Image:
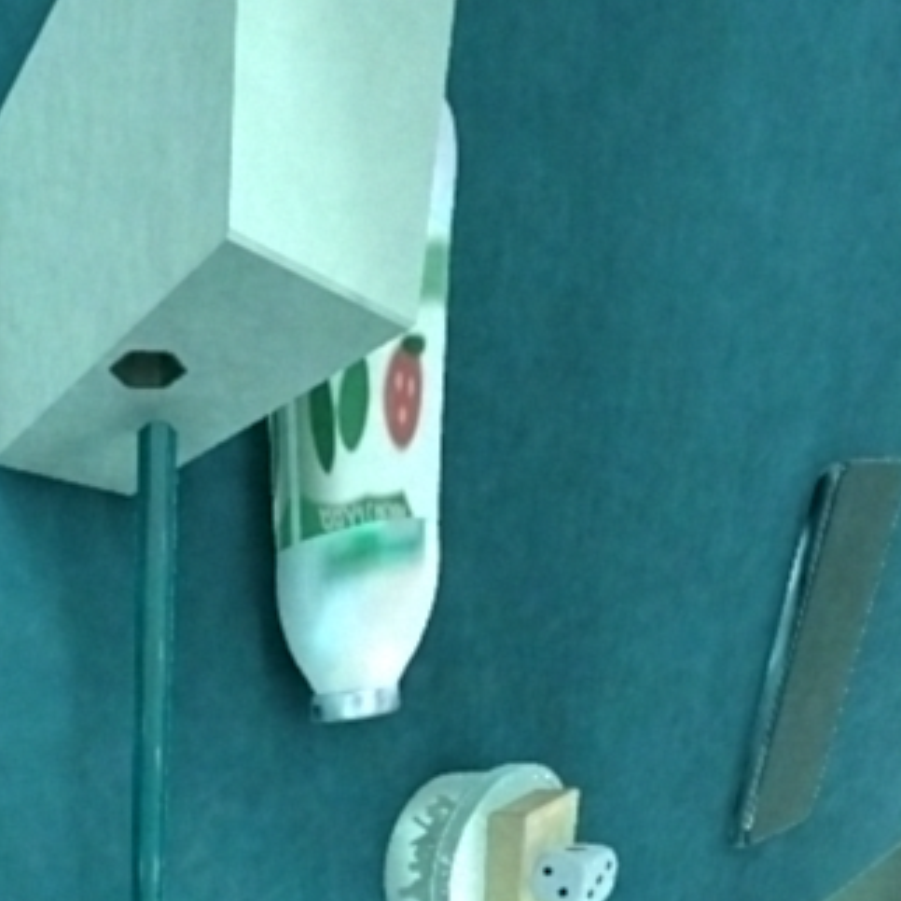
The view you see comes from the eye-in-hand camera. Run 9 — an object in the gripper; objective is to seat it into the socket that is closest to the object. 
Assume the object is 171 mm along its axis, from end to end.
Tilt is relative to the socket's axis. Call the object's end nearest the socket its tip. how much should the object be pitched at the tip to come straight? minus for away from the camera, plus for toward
+5°
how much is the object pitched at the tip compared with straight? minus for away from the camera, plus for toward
-5°
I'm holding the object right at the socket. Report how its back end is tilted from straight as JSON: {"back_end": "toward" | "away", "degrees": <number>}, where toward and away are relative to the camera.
{"back_end": "toward", "degrees": 5}
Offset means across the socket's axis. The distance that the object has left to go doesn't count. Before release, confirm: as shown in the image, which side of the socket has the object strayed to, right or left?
Right
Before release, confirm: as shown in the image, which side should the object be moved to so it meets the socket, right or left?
Left
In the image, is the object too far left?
No
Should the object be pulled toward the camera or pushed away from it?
pulled
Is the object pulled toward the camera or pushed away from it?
pushed
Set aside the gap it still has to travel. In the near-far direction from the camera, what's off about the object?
It's too far from the camera.
